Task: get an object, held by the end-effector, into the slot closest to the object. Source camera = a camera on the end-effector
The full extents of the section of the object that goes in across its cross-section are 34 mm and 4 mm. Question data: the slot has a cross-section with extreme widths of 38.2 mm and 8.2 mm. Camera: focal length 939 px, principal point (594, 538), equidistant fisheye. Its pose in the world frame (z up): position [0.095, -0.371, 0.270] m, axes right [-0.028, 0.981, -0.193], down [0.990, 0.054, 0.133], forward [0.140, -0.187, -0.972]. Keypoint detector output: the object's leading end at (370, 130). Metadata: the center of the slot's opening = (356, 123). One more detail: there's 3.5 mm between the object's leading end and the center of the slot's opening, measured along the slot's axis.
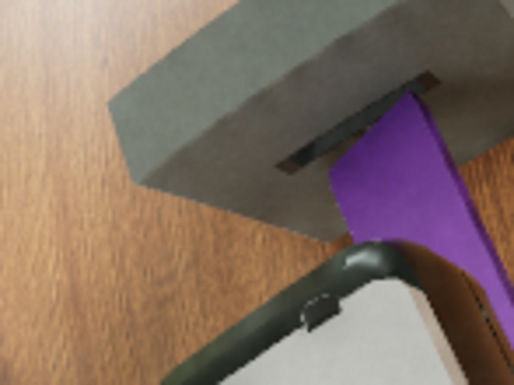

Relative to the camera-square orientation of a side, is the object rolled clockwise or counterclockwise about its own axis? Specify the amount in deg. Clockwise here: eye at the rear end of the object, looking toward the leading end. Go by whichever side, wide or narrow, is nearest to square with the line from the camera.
35.7 deg counterclockwise
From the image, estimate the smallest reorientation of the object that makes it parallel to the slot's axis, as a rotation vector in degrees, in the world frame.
[-3, 6, -2]
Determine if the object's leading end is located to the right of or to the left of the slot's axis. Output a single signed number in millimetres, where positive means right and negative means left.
2.4
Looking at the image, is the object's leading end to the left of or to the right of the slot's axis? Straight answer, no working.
Right
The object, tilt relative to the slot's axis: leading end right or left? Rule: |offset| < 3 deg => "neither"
neither
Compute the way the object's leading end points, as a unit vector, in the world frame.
[-0.87, -0.47, -0.11]
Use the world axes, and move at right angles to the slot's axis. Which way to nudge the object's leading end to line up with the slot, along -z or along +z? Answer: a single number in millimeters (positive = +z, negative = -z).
0.7
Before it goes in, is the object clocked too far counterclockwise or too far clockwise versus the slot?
counterclockwise
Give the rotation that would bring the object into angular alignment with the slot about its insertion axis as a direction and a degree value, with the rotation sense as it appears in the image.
clockwise 19.7 deg
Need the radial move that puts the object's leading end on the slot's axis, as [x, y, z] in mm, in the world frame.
[1.0, -2.0, 0.7]
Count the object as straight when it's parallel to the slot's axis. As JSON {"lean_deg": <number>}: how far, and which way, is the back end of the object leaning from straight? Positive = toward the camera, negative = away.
{"lean_deg": 6.7}
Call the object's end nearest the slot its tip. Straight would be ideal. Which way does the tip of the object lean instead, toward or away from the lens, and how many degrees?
Away from the lens, 6.7°
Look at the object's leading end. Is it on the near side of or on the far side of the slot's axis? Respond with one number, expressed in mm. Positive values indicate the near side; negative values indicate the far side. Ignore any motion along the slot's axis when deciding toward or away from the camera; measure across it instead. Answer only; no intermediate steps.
-0.1
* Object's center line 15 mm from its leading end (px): (390, 177)
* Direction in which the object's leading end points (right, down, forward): [-0.42, -0.90, 0.08]
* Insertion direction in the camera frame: [-0.42, -0.91, -0.04]
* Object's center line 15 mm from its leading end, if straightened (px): (392, 180)
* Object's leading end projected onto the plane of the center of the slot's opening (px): (365, 119)
